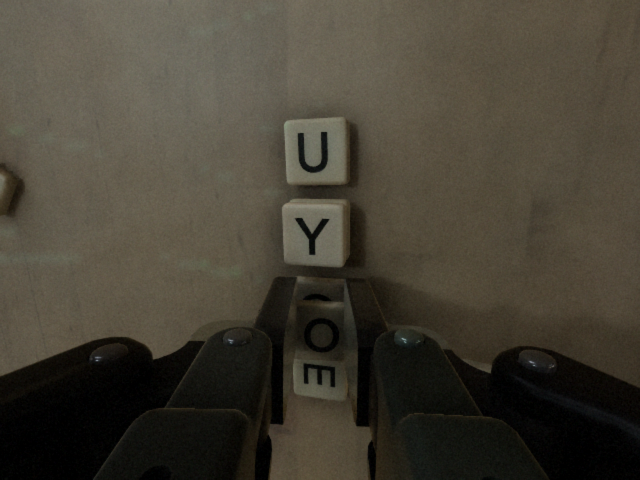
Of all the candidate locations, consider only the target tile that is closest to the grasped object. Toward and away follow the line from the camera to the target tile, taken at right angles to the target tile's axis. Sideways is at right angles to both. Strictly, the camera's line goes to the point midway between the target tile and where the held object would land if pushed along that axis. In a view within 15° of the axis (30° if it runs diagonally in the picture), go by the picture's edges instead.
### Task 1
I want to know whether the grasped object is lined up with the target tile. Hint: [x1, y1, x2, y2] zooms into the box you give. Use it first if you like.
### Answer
[250, 260, 400, 410]
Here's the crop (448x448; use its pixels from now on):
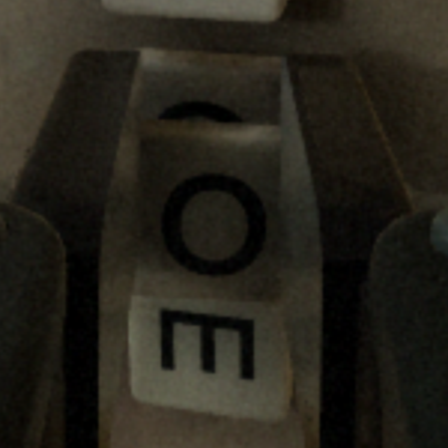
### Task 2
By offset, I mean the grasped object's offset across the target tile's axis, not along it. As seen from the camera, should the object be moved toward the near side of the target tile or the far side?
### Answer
near
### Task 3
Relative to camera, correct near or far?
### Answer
Near
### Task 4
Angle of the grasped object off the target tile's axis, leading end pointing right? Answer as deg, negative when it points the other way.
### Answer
-9.3
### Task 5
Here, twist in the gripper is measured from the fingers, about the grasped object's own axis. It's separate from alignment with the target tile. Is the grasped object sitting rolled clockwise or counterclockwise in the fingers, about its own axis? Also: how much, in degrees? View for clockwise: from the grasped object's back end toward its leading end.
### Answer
Clockwise, 0.2 deg
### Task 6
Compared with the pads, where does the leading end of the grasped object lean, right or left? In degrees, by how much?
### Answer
Right, 2.5 deg
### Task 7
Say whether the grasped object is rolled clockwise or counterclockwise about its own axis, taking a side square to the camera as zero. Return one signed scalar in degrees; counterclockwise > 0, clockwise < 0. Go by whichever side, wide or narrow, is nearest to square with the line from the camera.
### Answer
3.1
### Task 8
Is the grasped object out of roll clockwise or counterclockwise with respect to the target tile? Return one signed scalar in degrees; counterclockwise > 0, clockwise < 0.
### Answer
-2.8
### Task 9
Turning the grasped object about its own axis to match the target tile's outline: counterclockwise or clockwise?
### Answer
Counterclockwise
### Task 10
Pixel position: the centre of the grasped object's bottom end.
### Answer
(213, 202)
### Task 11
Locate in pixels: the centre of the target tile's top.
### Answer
(203, 147)
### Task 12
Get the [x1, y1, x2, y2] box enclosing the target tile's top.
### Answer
[116, 59, 290, 234]
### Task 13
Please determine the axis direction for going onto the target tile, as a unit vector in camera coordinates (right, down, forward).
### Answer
[0.22, -0.23, 0.95]
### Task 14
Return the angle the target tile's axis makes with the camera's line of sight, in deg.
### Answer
28.5 deg
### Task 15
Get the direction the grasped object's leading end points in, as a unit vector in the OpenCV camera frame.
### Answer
[0.05, -0.24, 0.97]
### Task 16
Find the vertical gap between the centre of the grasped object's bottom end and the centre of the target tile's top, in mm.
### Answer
3 mm
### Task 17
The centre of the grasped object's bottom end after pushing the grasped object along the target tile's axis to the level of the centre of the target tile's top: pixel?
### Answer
(218, 190)
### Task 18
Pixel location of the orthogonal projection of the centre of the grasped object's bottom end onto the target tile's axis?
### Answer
(197, 158)
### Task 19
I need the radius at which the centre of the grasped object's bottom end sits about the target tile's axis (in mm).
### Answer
5 mm
